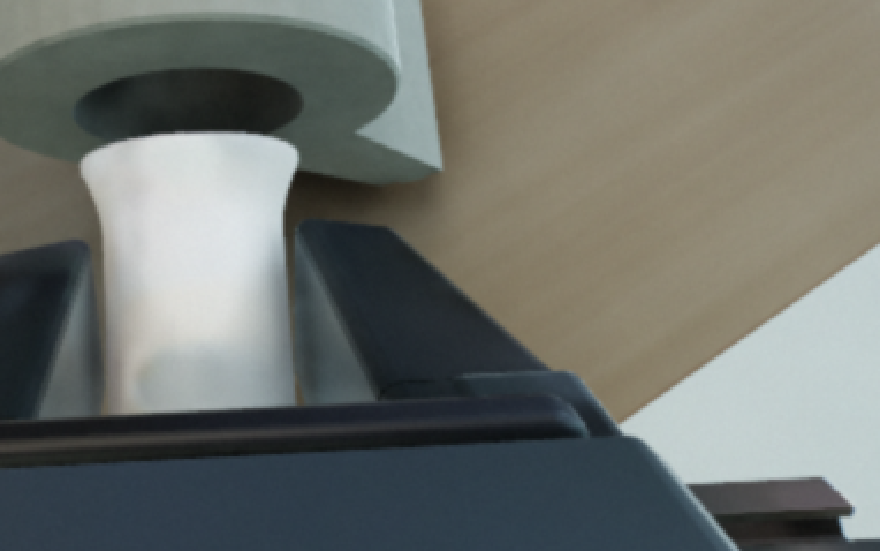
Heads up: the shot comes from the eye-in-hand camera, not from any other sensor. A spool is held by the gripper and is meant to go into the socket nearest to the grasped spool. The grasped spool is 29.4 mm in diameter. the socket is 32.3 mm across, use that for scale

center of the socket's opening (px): (188, 113)
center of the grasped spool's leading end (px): (189, 159)
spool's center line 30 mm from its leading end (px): (201, 385)
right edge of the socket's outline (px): (302, 108)
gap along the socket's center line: 7.2 mm
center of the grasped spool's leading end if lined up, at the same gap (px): (191, 162)
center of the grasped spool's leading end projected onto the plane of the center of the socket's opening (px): (186, 109)
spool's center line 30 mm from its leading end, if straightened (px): (201, 386)
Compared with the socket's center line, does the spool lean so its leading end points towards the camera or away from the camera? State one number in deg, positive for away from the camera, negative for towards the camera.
-4
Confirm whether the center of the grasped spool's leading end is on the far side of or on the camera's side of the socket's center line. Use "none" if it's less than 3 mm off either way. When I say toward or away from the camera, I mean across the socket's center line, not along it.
none
